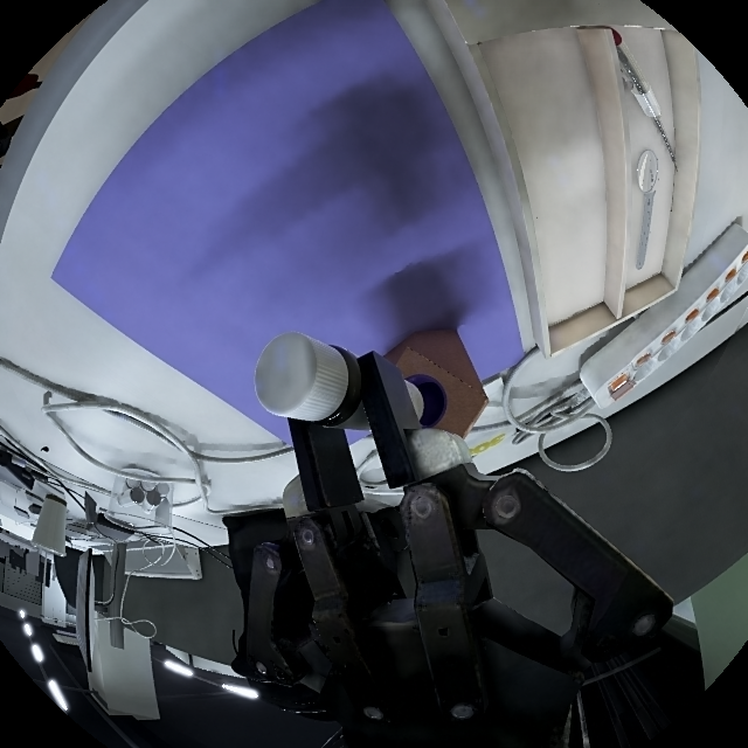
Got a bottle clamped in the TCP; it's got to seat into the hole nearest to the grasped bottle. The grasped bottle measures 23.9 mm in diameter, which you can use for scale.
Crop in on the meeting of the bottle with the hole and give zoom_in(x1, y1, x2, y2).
zoom_in(290, 260, 530, 500)
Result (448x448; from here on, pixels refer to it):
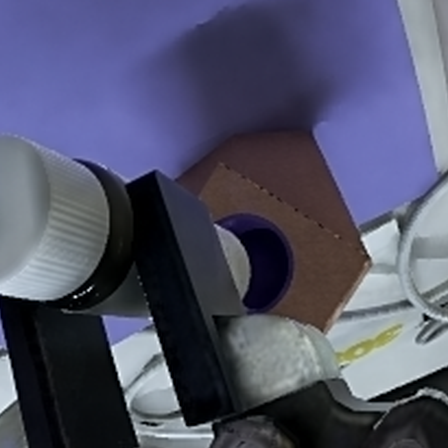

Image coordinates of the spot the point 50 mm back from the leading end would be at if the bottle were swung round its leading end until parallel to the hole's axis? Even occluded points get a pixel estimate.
(118, 266)

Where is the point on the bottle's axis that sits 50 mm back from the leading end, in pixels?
(97, 243)

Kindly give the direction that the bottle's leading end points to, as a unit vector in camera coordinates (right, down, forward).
[0.44, 0.20, 0.88]

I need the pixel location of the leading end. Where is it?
(206, 274)

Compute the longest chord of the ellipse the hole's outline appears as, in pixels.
95 px

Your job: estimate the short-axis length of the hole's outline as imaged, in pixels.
91 px

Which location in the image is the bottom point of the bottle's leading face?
(204, 322)

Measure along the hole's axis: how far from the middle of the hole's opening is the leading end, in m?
Unclear from nearly end-on: roughly 0.0220 to 0.0400 m. A look from the side would help.

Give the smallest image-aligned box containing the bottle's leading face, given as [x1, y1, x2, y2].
[162, 227, 252, 322]

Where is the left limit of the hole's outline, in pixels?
(196, 266)

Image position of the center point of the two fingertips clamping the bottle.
(96, 226)

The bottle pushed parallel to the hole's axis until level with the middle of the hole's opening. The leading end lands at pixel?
(234, 277)

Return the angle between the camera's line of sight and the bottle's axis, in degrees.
22°

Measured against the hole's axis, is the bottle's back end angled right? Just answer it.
no

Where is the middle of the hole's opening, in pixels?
(241, 265)

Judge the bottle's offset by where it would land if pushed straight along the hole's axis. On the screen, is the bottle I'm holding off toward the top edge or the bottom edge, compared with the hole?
bottom

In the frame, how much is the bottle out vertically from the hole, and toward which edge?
3.3 mm, toward the bottom edge

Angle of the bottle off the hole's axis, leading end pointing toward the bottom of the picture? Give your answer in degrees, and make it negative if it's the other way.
5

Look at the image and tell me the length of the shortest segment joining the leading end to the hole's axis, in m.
0.0039 m
